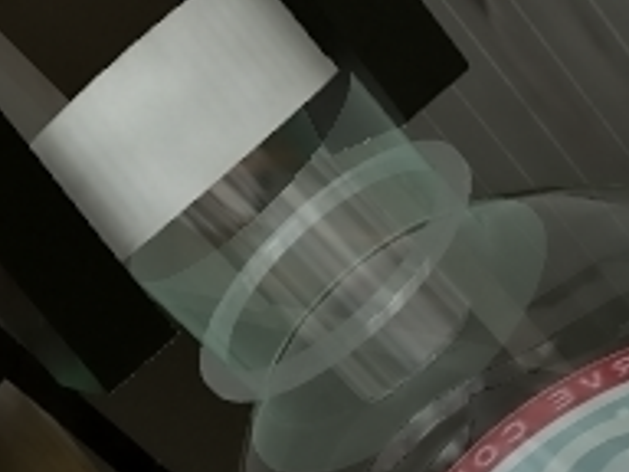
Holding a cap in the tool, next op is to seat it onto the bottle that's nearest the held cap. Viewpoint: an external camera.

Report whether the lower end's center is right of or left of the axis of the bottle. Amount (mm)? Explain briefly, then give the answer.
Lower end at [207, 182], bottle at [320, 262]
Gap along the axis ≈ 11.3 mm
Pushed straight on, it lands at [294, 272]
Its miss has a component of 25.7 px left
Scale that way ≈ 11.82 px/mm
Offset = 25.7 / 11.82 = 2.2 mm
So: Left, 2.2 mm

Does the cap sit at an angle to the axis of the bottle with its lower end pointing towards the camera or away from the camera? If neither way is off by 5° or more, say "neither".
Towards

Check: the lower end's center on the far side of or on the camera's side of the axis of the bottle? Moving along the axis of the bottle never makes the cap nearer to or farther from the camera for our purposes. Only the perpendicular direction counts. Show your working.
Lower end at [207, 182], bottle at [320, 262]
Gap along the axis ≈ 11.3 mm
Pushed straight on, it lands at [294, 272]
Its miss has a component of 11.2 px away from the camera
Scale that way ≈ 4.41 px/mm
Offset = 11.2 / 4.41 = 2.5 mm
So: Far side
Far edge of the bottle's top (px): [279, 222]
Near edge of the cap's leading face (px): [212, 184]
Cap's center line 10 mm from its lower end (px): [130, 88]
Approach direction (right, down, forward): [0.69, 0.61, 0.39]
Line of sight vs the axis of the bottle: 67°
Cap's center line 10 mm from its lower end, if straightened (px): [124, 96]
